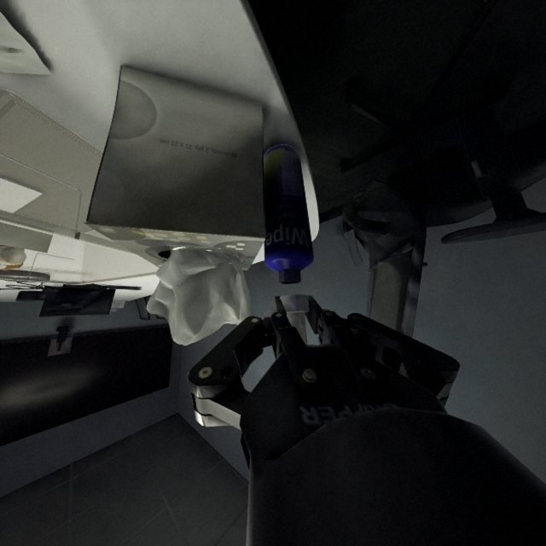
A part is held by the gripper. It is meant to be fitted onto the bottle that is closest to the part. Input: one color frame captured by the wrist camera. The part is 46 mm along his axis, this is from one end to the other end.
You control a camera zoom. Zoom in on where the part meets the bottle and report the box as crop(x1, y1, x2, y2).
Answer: crop(230, 240, 330, 340)
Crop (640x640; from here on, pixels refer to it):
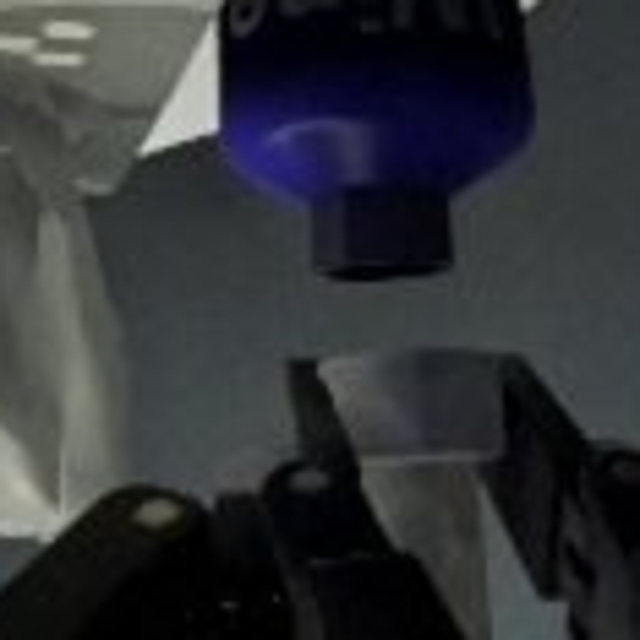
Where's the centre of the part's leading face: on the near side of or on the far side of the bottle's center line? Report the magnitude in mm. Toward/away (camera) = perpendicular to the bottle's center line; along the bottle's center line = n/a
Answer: Unclear from this view: somewhere between 9 mm to the near side and 16 mm to the far side. A closer look or another angle would help.
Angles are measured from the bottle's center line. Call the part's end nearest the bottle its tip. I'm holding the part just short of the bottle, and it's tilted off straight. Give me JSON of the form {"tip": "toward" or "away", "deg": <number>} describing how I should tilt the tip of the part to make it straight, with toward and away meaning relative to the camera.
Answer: {"tip": "toward", "deg": 5}
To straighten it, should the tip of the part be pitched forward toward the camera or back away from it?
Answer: The tip should be pitched forward toward the camera.
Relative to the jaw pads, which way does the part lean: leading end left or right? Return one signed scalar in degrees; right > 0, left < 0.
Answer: 0
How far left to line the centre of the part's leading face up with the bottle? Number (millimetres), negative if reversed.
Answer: 3
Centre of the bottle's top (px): [385, 271]
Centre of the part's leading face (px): [407, 362]
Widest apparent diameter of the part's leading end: 182 px
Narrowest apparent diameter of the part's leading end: 26 px
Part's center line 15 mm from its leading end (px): [415, 458]
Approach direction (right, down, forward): [-0.04, -0.98, 0.21]
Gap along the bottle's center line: 14 mm
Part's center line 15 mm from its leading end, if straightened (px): [414, 458]
